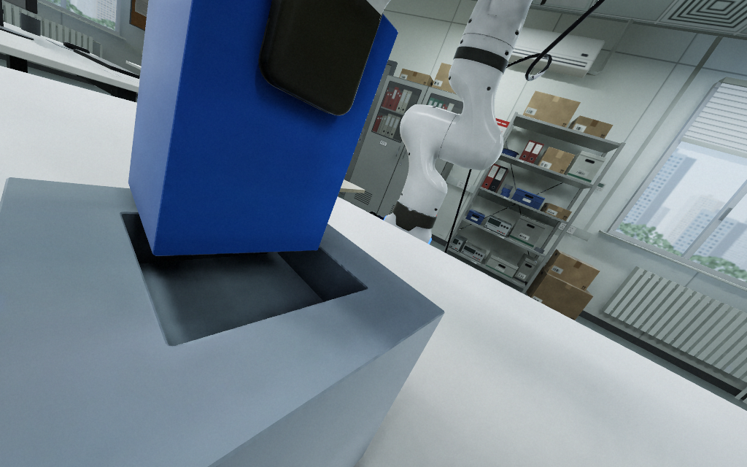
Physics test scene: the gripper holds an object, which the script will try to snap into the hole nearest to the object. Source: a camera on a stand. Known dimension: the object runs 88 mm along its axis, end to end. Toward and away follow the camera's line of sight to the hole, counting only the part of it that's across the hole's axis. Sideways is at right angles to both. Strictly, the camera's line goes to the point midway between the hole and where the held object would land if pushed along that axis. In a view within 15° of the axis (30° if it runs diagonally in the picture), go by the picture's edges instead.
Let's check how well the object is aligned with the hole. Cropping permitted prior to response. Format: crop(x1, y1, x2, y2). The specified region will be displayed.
crop(10, 0, 470, 460)
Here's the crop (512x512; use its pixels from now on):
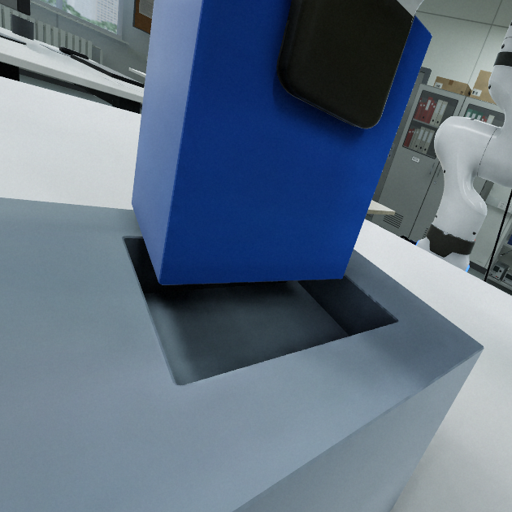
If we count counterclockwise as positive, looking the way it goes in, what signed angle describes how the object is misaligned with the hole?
-2°
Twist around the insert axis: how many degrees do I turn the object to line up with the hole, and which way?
2°, counterclockwise
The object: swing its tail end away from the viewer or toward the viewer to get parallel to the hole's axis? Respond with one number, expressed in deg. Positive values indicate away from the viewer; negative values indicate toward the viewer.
0
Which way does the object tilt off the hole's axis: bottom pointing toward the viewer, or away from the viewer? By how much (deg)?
0°
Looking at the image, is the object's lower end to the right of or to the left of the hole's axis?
left
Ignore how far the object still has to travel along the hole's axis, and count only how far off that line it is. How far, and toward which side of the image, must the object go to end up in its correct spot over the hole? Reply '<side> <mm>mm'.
right 9mm
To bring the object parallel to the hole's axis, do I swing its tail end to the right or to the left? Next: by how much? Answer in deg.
1° left
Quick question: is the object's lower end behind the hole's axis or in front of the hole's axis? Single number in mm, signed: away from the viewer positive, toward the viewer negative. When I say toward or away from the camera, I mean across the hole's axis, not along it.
17
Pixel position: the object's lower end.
(243, 243)
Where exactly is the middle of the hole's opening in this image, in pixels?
(272, 282)
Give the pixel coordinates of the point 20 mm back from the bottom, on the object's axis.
(258, 179)
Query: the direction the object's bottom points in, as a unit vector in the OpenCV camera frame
[-0.38, 0.88, 0.28]
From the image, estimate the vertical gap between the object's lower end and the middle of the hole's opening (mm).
2
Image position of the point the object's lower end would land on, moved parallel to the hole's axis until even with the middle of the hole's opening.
(241, 249)
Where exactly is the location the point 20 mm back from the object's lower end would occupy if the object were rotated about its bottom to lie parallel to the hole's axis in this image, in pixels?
(256, 179)
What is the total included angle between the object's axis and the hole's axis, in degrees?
1
